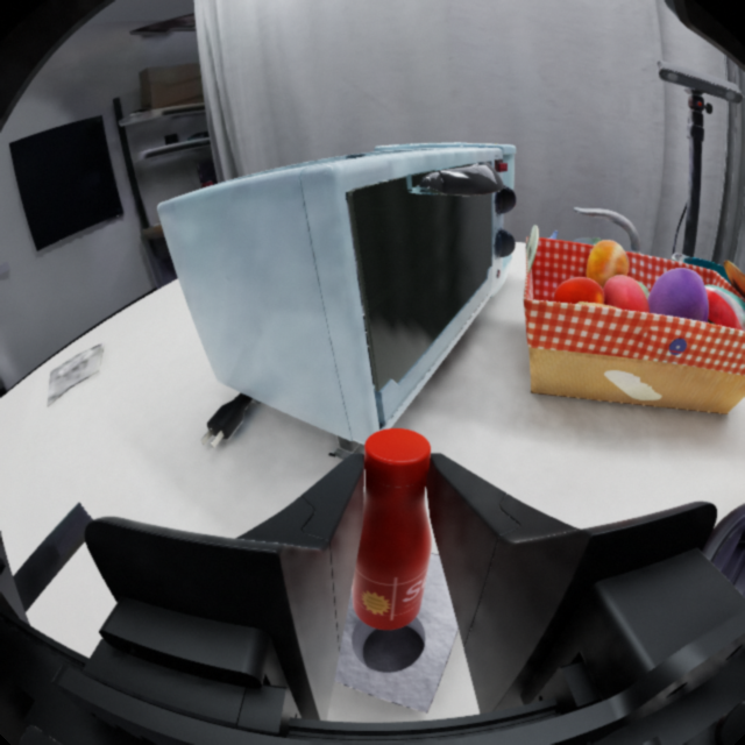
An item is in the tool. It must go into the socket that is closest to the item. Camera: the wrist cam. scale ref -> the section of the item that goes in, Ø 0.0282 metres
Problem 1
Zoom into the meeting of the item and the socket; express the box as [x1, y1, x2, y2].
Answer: [160, 340, 560, 740]
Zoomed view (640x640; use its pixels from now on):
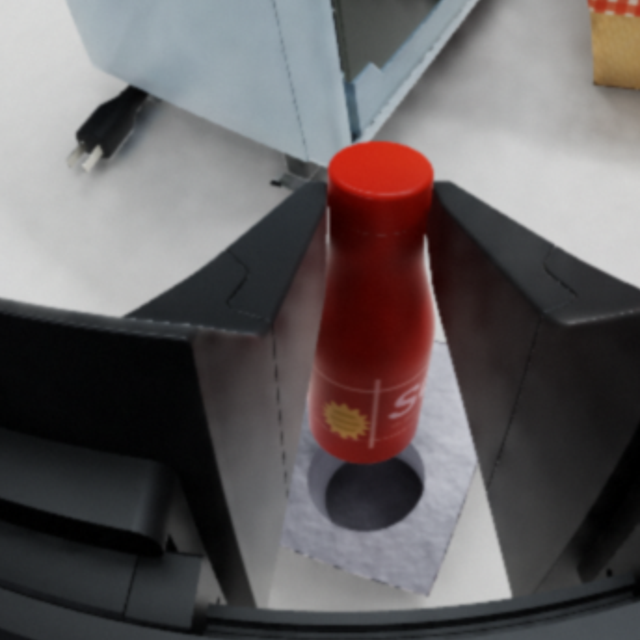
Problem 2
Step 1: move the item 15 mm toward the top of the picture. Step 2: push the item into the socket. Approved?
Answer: No. That move goes the wrong way. Swing the item's top 7° left and 16° toward the bottom of the picture, pivoting on its lower end. Move the item 15 mm toward the bottom of the picture. Then push it straight in.
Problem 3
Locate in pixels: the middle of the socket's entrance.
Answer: (365,477)
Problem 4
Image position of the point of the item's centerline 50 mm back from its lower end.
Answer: (373,292)
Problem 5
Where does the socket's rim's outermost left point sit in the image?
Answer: (307,479)
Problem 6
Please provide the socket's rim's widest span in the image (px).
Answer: 118 px
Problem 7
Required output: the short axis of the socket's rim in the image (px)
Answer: 105 px
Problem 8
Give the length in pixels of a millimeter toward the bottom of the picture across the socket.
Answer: 3.5
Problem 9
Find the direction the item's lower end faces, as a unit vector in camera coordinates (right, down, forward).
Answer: [-0.02, 0.94, 0.34]
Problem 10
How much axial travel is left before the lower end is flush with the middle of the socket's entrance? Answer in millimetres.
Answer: Hard to tell from nearly end-on: about 0 to 17 mm. A side view would help.
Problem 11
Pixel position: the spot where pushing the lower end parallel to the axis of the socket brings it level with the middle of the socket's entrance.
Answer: (364,427)
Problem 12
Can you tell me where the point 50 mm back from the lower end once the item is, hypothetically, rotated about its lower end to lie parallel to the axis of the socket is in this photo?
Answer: (340,348)
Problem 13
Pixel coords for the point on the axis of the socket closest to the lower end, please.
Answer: (364,474)
